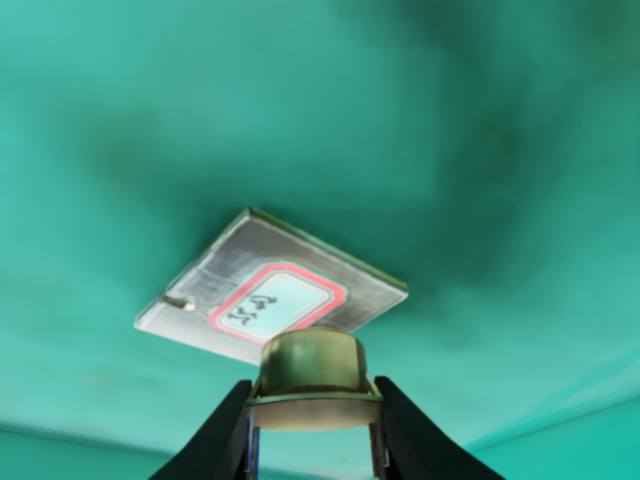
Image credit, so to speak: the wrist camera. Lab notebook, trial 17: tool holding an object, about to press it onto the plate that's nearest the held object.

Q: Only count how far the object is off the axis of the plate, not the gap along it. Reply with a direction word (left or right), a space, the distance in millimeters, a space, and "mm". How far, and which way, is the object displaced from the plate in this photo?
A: right 12.5 mm
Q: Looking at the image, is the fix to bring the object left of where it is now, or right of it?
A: The fix is to bring it left.
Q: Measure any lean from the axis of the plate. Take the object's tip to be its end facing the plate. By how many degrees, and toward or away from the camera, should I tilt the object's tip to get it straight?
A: 5 degrees, away from the camera.
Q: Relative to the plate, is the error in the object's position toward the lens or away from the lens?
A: Toward the lens
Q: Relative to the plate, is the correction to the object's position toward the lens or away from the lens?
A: Away from the lens
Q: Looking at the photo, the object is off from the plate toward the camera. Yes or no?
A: Yes
